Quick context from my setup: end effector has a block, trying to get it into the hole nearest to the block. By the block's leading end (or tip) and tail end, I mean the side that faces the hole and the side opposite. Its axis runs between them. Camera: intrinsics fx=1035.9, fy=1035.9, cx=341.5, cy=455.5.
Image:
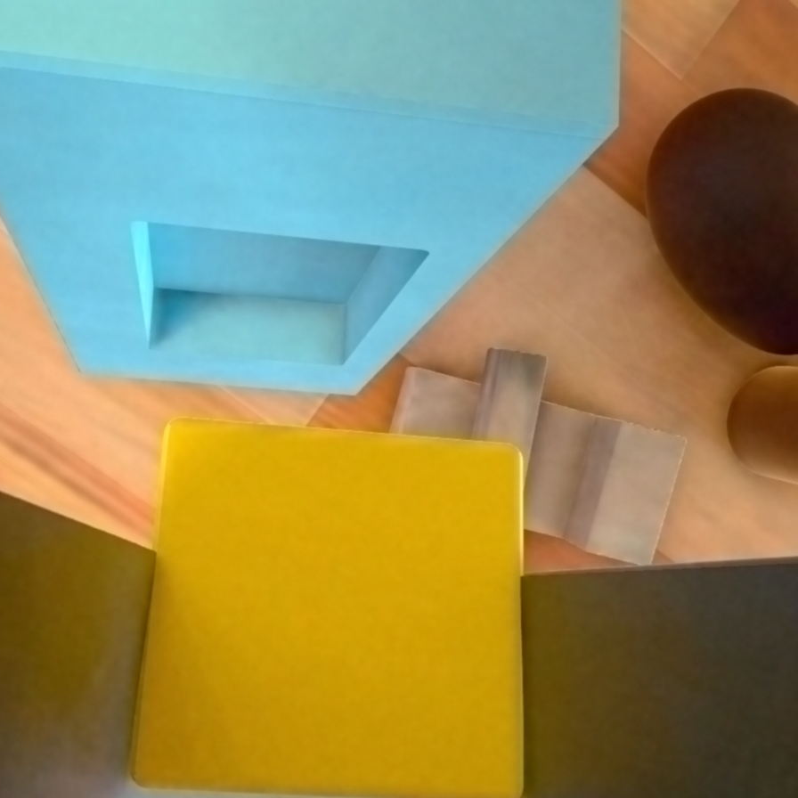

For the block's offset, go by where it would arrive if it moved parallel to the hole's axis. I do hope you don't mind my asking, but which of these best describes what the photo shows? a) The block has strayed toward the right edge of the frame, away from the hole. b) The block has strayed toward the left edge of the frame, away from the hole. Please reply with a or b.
a
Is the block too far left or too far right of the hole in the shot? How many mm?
Right, 7.8 mm
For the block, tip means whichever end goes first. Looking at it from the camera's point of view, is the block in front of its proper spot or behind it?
front
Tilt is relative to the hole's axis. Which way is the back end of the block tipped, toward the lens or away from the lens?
Toward the lens
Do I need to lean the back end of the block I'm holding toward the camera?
No.
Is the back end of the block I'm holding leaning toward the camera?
Yes.
